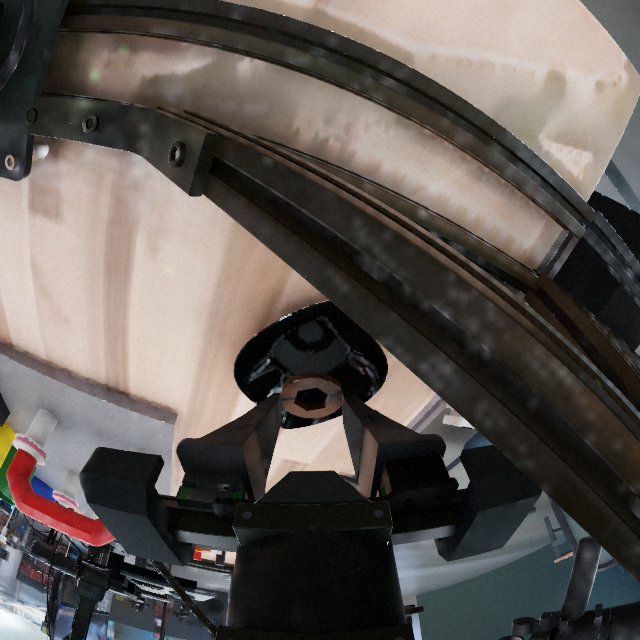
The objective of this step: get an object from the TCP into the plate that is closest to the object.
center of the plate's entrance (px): (310, 376)
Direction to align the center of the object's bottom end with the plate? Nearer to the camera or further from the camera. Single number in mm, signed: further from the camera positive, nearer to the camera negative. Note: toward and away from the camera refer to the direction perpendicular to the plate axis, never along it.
-7.8
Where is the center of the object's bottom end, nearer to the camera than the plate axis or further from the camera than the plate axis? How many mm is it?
further, 7.8 mm
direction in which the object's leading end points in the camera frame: [-0.03, -0.59, 0.81]
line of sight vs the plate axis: 46°
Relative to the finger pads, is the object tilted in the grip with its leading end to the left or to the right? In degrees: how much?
Hard to tell from this view: somewhere between 5° left and 23° right. A closer look or another angle would help.
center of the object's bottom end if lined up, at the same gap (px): (310, 384)
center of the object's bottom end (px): (311, 393)
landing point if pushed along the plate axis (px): (311, 385)
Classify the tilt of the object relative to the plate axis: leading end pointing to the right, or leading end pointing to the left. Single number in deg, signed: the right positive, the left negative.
0
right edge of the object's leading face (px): (342, 393)
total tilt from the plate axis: 0°
